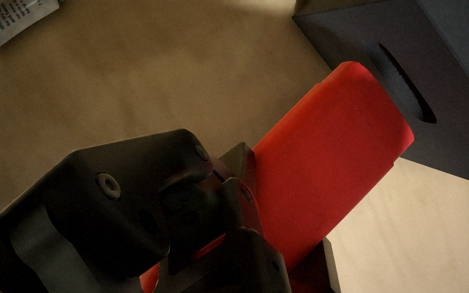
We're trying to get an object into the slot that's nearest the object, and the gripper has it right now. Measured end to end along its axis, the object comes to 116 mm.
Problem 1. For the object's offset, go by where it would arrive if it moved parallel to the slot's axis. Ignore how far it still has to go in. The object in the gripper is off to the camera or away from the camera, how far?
To the camera, 6.4 mm.
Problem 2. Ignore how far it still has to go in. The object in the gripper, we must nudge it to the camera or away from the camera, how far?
Away from the camera, 6.4 mm.
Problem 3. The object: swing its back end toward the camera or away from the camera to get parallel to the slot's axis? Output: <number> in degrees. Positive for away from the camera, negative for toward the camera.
9.3
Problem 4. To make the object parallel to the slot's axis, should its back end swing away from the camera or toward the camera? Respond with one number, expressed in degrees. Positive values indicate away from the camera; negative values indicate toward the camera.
9.3
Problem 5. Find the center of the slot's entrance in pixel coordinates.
(399, 82)
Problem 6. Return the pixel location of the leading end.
(378, 101)
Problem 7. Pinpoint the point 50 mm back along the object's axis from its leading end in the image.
(288, 192)
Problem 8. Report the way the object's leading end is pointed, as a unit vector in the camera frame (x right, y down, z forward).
[0.70, -0.67, 0.24]
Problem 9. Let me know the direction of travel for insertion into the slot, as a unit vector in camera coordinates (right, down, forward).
[0.73, -0.67, 0.07]
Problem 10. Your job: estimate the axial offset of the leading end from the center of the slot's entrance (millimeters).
13.6 mm
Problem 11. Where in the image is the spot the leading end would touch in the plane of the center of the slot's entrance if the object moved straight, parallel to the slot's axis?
(403, 78)
